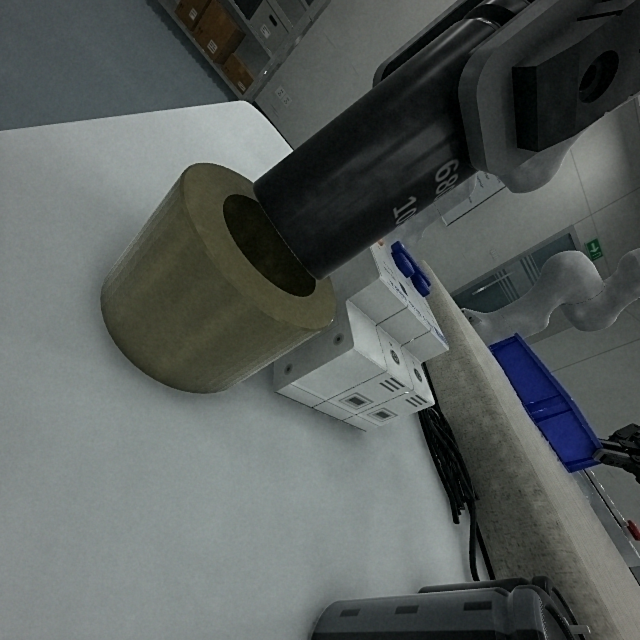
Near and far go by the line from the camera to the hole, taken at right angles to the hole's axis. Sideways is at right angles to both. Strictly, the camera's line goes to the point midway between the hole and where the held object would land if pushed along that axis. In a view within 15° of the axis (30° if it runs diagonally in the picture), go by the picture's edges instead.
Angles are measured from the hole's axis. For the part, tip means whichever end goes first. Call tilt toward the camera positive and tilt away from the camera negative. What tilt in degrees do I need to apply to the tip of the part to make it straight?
-17°
